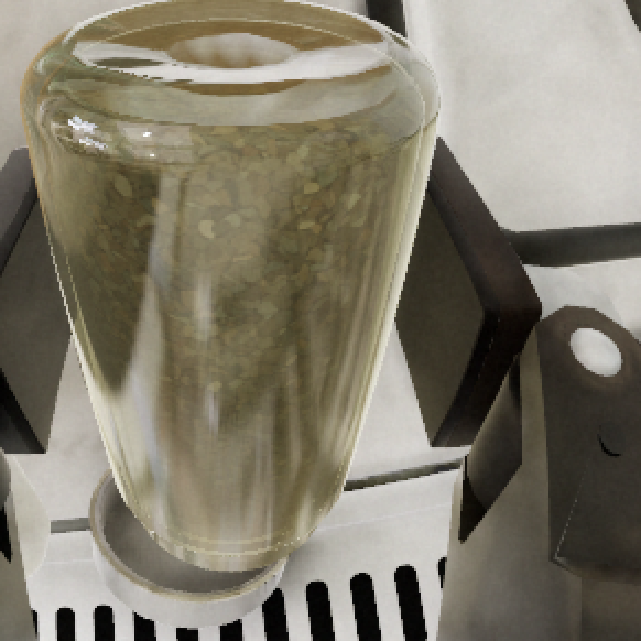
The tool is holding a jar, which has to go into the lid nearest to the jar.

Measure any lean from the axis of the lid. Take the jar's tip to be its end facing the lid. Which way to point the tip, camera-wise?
Toward the camera.
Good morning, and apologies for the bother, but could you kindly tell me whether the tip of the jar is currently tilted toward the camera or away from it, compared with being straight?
Away
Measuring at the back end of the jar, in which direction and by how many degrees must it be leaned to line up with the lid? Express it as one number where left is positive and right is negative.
-6°
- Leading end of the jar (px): (230, 482)
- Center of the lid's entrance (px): (194, 512)
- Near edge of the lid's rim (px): (178, 591)
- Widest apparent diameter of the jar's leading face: 195 px
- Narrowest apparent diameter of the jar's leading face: 166 px
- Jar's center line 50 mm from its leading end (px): (231, 299)
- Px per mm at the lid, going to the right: 4.6
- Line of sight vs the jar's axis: 30 degrees
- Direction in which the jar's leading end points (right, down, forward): [0.01, 0.68, 0.73]
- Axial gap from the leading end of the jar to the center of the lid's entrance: 11.0 mm
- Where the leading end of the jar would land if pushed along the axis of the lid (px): (223, 514)
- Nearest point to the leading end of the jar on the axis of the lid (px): (199, 479)
